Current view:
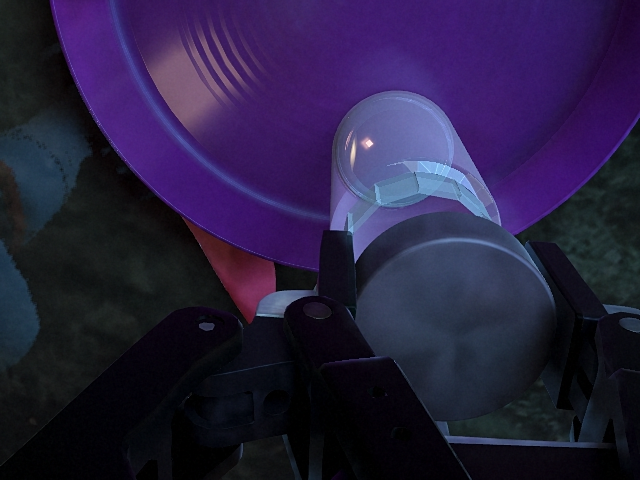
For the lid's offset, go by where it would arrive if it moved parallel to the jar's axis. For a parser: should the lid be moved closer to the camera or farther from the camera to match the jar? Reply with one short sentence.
It should be moved closer to the camera.
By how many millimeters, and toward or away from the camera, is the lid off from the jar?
6.0 mm away from the camera.
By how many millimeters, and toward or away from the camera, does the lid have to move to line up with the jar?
6.0 mm toward the camera.
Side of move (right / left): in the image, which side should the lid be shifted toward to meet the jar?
Left
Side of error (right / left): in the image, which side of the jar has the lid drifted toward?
Right
